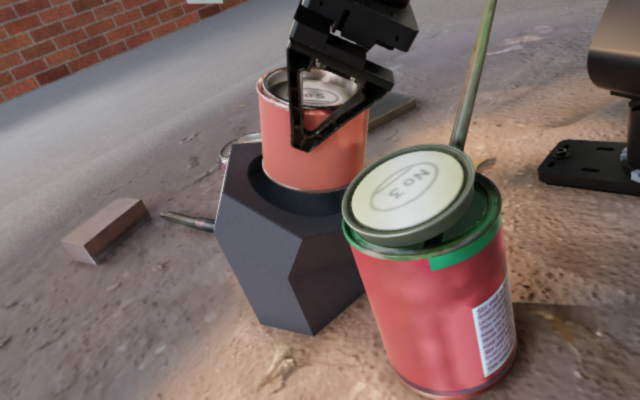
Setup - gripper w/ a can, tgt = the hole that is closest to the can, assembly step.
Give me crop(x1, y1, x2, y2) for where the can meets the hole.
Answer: crop(190, 90, 390, 290)
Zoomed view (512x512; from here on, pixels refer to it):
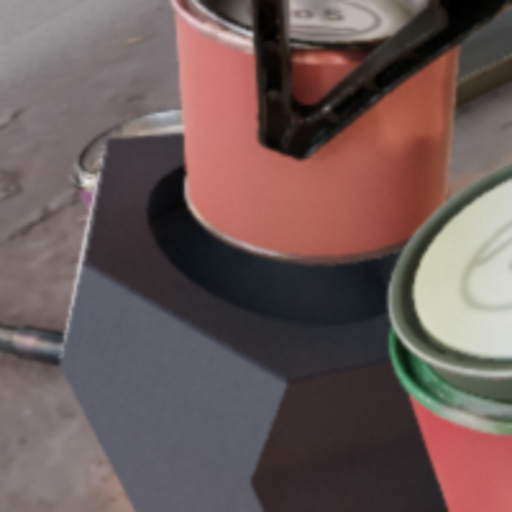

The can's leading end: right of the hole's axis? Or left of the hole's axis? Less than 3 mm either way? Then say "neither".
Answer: Right

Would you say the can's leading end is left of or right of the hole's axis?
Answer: Right

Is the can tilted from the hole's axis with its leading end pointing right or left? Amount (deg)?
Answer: 15 degrees right

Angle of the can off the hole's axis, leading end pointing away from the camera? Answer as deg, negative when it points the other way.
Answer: +3

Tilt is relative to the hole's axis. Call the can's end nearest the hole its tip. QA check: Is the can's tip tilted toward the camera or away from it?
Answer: The tip is tilted 3° away from the camera.

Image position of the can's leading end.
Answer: [317, 188]

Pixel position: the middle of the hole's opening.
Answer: [282, 234]

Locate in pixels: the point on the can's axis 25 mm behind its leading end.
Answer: [319, 116]

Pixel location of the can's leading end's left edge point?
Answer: [189, 173]

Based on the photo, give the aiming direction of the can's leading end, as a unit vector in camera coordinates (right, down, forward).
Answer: [-0.03, 0.80, 0.60]

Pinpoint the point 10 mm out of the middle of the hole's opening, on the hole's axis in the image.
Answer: [291, 209]

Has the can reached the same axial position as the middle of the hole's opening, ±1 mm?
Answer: No

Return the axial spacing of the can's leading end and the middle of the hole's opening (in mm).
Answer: 20

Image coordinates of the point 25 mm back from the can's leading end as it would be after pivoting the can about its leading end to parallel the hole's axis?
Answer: [341, 119]

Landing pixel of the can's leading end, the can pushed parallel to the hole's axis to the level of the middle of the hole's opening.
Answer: [299, 238]
